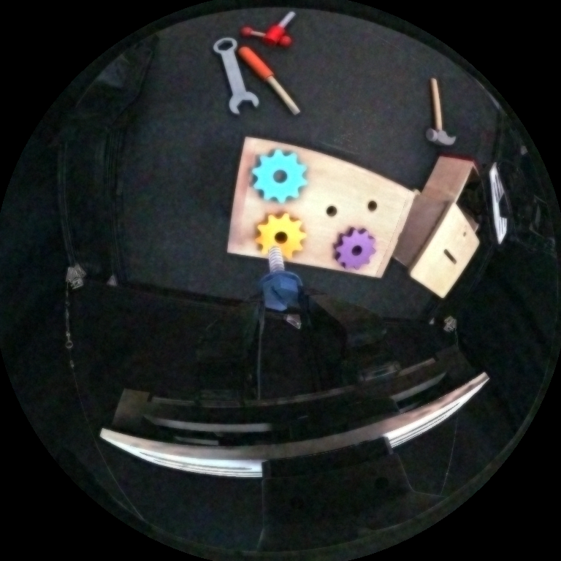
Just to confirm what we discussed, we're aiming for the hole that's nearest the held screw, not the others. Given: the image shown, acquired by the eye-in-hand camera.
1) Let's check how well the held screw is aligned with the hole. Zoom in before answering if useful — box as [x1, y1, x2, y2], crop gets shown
[220, 220, 320, 320]
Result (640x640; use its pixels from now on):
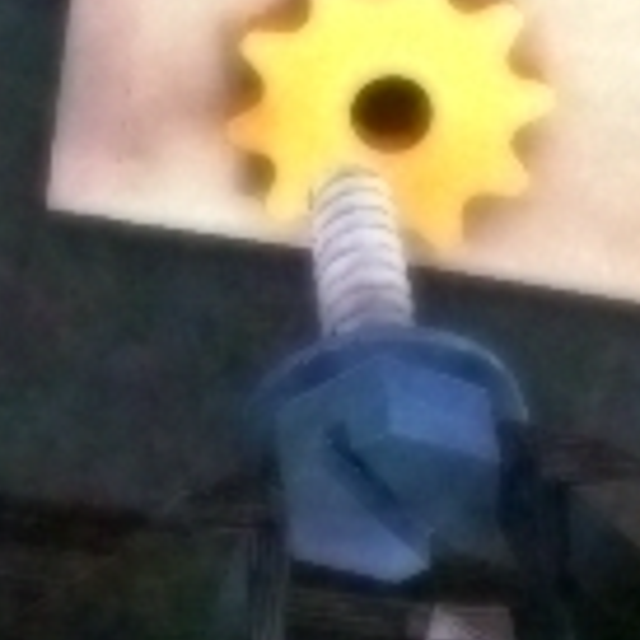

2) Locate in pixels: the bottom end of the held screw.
(345, 192)

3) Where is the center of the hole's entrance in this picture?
(391, 115)

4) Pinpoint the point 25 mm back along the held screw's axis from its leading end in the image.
(360, 308)

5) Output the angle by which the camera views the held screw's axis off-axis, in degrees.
37°

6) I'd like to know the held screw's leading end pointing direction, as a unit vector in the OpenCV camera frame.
[-0.10, -0.72, 0.69]

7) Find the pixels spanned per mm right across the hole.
6.2

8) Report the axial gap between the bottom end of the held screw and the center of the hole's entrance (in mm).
24.2 mm

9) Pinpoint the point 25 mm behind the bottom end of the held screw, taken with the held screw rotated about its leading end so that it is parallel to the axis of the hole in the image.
(355, 270)

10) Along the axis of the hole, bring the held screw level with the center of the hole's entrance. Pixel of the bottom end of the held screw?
(337, 133)

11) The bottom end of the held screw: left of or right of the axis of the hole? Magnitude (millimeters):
Left, 9.1 mm

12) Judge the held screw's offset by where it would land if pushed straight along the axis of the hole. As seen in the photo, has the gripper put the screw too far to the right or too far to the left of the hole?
It has put it too far to the left.

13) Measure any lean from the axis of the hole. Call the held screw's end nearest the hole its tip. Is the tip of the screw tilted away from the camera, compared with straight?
No

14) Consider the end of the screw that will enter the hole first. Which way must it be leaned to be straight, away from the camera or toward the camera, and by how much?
Away from the camera, 14°

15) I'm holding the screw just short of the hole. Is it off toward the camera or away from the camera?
It's off away from the camera.

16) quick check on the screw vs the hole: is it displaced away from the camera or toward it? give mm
away from the camera, 1.4 mm

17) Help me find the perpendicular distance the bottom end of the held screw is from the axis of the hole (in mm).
9.2 mm
